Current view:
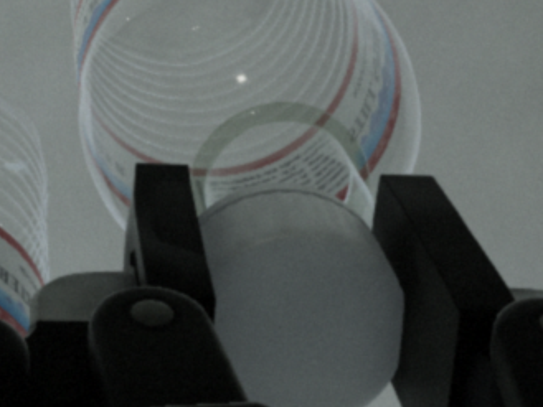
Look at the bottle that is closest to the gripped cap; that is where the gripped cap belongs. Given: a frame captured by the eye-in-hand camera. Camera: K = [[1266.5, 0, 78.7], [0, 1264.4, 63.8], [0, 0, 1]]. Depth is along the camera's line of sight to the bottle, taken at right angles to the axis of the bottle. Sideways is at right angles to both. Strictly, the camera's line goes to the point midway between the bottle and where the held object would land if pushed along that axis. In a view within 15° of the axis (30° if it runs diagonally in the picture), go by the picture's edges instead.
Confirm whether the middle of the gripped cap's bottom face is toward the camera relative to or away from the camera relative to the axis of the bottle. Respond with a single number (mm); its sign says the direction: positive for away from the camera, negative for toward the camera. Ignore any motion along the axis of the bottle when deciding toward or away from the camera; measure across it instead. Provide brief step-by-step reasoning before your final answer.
Leading end at (276, 283), bottle at (280, 189)
Gap along the axis ≈ 41.3 mm
Pushed straight on, it lands at (229, 161)
Its miss has a component of 45.2 px toward the camera
Scale that way ≈ 5.59 px/mm
Offset = 45.2 / 5.59 = 8.1 mm
=> -8.1

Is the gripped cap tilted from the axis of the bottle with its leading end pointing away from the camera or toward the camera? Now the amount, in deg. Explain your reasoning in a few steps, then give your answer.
If it were straight, the gripped cap would be seen about 30° from end-on
It's seen about 27° from end-on
Its tail end leans 30 - 27 = 3° toward the camera, so its leading end points away from the camera
=> Away, 3°
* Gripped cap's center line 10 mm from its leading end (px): (289, 318)
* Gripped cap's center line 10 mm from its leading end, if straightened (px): (291, 322)
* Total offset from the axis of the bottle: 9.9 mm
